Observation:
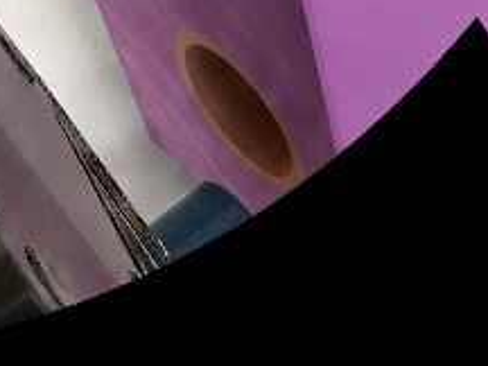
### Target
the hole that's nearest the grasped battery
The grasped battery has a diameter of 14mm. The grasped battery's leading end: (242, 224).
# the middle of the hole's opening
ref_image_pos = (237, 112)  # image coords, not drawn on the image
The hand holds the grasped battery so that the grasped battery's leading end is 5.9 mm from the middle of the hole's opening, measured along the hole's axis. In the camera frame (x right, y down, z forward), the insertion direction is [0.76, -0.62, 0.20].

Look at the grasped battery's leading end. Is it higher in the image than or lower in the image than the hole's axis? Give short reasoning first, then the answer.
Leading end at (242, 224), hole at (237, 112)
Gap along the axis ≈ 5.9 mm
Pushed straight in, it lands at (279, 194)
Its miss has a component of 90.4 px toward the bottom of the picture
Scale that way ≈ 8.64 px/mm
Offset = 90.4 / 8.64 = 10.5 mm
=> Lower
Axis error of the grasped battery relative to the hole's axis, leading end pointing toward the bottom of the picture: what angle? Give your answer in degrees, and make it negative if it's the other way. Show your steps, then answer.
Leading end at (242, 224)
10 mm back along its center line: (177, 276)
If it were straight, that would be at (177, 277)
The difference has a component of 1.1 px toward the top of the picture
At about 8.62 px/mm, that's 1.1 / 8.62 = 0.1 mm
Its tail end leans asin(0.1 / 10) = 1° that way, so its leading end points toward the bottom of the picture
=> 1
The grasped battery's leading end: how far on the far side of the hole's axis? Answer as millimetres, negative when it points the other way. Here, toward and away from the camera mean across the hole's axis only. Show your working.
Leading end at (242, 224), hole at (237, 112)
Gap along the axis ≈ 5.9 mm
Pushed straight in, it lands at (279, 194)
Its miss has a component of 18.1 px further from the camera
Scale that way ≈ 2.63 px/mm
Offset = 18.1 / 2.63 = 6.9 mm
=> 6.9
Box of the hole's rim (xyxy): [184, 44, 292, 177]
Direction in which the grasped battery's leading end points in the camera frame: [0.77, -0.60, 0.20]
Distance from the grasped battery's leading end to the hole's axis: 12.5 mm
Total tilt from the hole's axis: 1 degree
